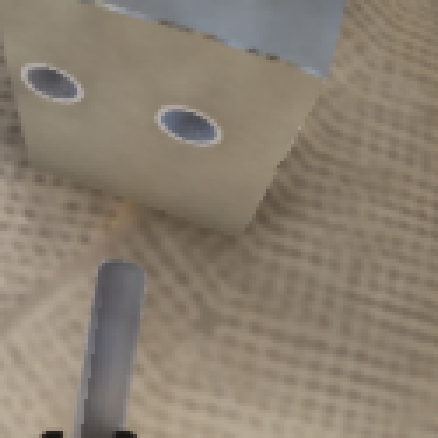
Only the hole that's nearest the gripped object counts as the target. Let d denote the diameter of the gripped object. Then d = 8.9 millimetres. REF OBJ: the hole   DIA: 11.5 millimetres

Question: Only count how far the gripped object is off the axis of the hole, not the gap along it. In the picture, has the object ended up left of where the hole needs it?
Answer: Yes
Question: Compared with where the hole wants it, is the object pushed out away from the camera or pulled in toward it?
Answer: Pulled in
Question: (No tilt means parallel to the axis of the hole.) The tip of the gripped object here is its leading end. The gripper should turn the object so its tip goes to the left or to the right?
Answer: So the tip goes to the right.
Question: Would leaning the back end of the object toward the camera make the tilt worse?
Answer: No
